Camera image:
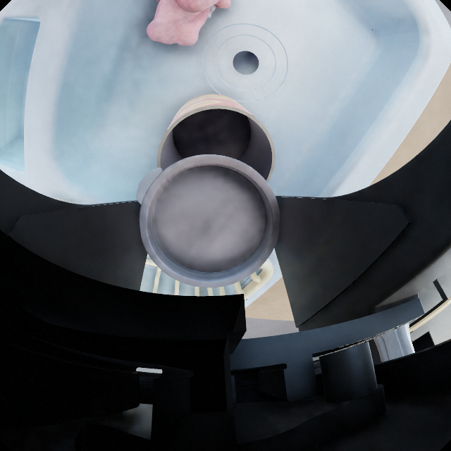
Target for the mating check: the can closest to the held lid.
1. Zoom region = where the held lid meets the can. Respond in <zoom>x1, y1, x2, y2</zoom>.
<zoom>80, 50, 350, 320</zoom>
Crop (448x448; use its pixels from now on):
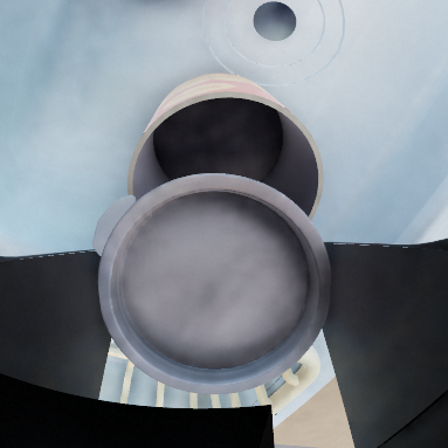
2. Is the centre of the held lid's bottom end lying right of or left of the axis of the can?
Left
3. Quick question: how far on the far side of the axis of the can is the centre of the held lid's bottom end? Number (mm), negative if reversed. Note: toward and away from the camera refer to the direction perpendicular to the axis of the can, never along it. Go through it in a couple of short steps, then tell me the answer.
Leading end at [214, 287], can at [226, 189]
Gap along the axis ≈ 22.1 mm
Pushed straight in, it lands at [211, 244]
Its miss has a component of 52.7 px farther from the camera
Scale that way ≈ 2.62 px/mm
Offset = 52.7 / 2.62 = 20.1 mm
Final answer: 20.1
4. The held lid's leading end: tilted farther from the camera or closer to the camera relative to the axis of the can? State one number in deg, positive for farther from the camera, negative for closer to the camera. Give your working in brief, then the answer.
If it were straight, the held lid would be seen about 42° from end-on
It's seen about 19° from end-on
Its tail end leans 42 - 19 = 23° closer to the camera, so its leading end points farther from the camera
Final answer: 23
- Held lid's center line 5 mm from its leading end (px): [214, 292]
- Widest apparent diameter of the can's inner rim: 186 px
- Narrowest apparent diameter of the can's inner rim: 164 px
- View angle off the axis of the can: 26°
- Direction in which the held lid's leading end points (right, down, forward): [-0.08, -0.34, 0.94]
